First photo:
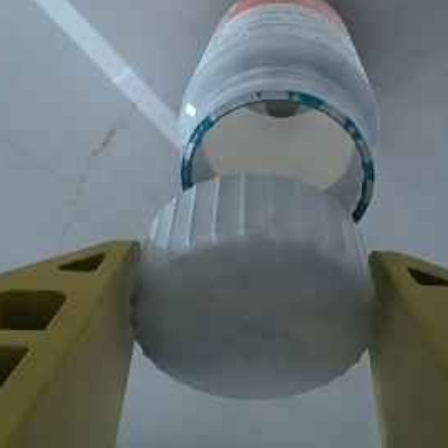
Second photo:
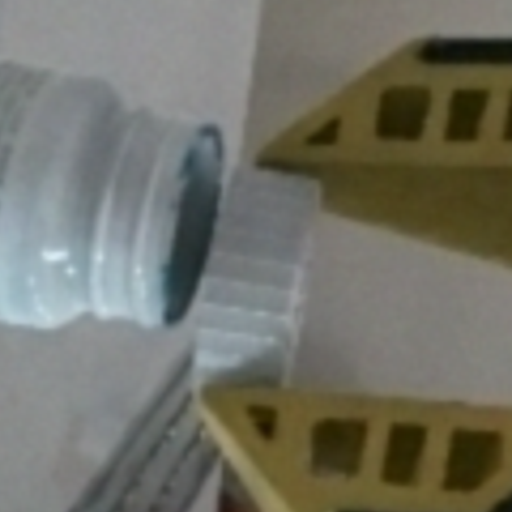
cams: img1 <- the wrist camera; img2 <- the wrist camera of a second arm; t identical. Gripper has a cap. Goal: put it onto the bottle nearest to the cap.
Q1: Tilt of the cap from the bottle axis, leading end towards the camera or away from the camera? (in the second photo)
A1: towards

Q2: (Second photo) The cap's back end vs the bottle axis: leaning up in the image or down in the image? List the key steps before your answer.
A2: Leading end at x=215, y=280
10 mm back along its center line: x=272, y=290
If it were straight, that would be at x=271, y=291
The difference has a component of 1.7 px up in the image
At about 5.61 px/mm, that's 1.7 / 5.61 = 0.3 mm
Its back end leans asin(0.3 / 10) = 2° that way, so its leading end points down in the image
So: up

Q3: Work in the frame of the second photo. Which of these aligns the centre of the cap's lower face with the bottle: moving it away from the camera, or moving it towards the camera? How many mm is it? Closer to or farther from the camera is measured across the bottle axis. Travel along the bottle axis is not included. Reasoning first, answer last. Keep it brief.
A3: The second photo: leading end at x=215, y=280, bottle at x=196, y=225
The first photo: leading end at x=253, y=260, bottle at x=276, y=181
Let g be the gap along the axis, d the offset away from the second photo's camera, and s the offset downward in the second photo
s ≈ 8.8 mm
In the second photo it looks 5.2 mm out along the axis: 0.98 g + 0.2 d = 5.2
In the first photo it looks 15.2 mm out along the axis: 0.52 g + 0.81 d + 0.27 s = 15.2
Solving: g = 2.4 mm, d = 14.3 mm
So: 14.3 mm towards
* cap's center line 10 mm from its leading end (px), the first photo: x=253, y=302
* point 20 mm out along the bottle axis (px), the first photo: x=274, y=253
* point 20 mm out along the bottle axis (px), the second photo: x=312, y=248
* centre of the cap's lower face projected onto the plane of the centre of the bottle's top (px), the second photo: x=201, y=278
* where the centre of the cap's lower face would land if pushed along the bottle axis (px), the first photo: x=254, y=252

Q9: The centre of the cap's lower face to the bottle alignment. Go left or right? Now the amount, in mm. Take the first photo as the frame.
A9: 3.3 mm right

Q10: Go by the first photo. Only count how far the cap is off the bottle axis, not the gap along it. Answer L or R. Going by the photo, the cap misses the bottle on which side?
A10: L
